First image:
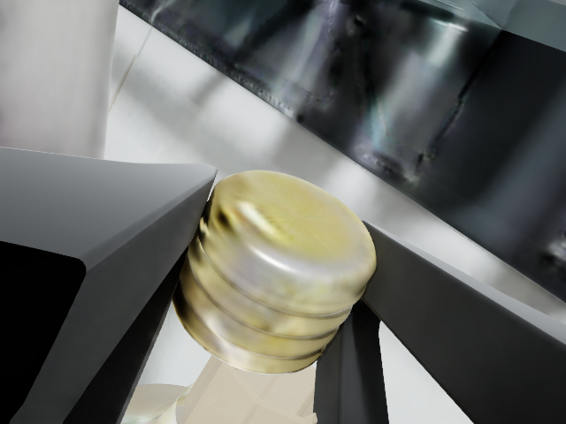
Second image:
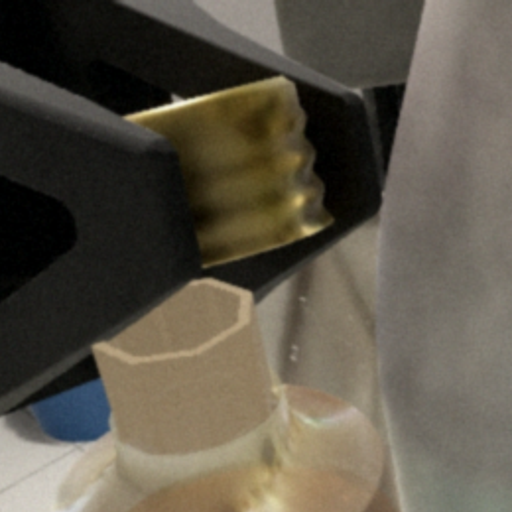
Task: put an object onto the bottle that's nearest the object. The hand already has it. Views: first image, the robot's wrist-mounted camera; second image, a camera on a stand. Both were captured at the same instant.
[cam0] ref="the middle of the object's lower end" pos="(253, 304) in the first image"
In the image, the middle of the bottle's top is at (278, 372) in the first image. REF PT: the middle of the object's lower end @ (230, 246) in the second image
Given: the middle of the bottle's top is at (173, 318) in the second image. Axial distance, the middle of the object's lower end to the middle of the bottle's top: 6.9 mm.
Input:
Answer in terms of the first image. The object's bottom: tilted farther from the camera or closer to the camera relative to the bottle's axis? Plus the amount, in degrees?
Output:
Farther, 17 deg
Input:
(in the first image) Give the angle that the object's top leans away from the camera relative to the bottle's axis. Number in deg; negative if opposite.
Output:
-17
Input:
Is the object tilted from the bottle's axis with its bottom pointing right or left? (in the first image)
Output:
Right
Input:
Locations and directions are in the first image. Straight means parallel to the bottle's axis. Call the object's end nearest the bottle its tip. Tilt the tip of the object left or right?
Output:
Left
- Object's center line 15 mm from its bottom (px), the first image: (289, 232)
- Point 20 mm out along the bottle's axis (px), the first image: (345, 270)
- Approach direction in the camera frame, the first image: [-0.50, 0.83, 0.23]
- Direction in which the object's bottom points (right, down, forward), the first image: [-0.38, 0.78, 0.50]
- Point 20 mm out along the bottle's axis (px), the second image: (133, 167)
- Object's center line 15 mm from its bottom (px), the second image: (196, 124)
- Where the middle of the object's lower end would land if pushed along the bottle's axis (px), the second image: (241, 295)
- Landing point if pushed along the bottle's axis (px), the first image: (232, 338)
